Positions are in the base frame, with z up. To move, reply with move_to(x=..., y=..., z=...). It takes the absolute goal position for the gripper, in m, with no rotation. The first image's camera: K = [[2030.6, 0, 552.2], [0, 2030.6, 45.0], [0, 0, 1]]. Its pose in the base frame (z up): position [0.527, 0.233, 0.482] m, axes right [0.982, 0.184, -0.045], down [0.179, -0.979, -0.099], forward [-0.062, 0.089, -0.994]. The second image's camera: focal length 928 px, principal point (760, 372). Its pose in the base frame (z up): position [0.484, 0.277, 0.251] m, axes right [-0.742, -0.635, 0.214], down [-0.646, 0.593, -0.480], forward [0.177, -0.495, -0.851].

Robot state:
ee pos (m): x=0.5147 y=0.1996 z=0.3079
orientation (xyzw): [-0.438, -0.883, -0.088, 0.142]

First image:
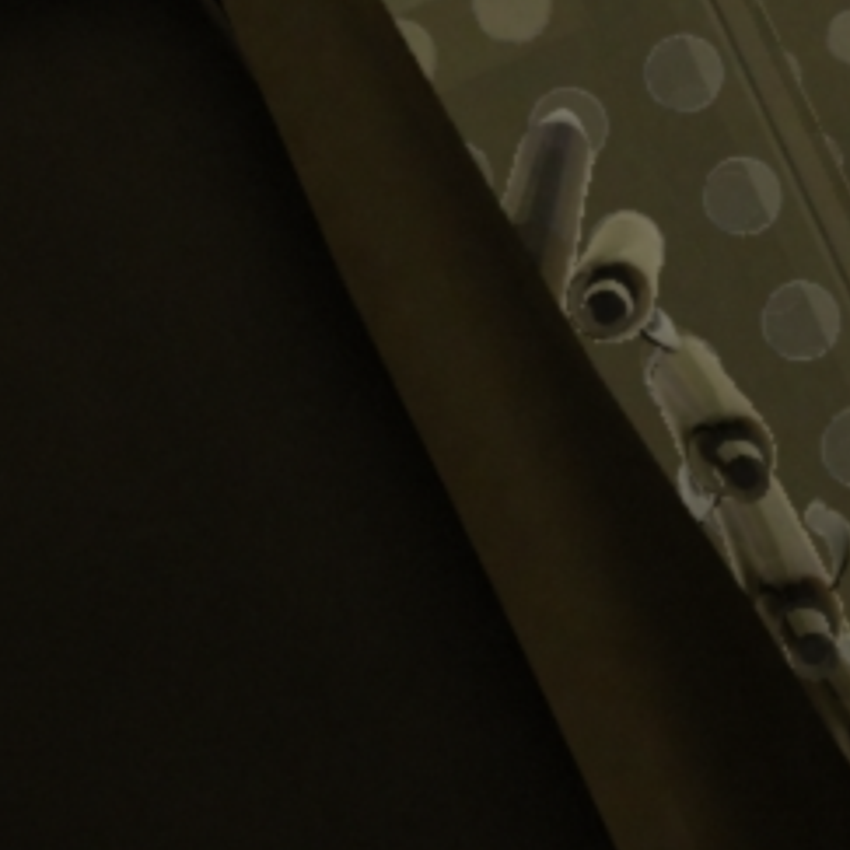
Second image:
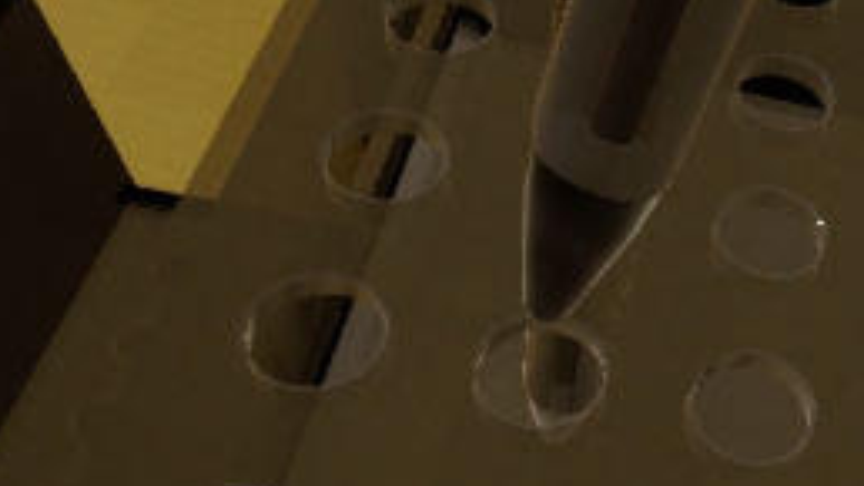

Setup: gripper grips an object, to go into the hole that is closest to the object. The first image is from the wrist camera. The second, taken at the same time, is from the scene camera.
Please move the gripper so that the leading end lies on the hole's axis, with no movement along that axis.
move_to(x=0.5150, y=0.1993, z=0.3079)
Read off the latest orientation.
[-0.438, -0.883, -0.088, 0.142]
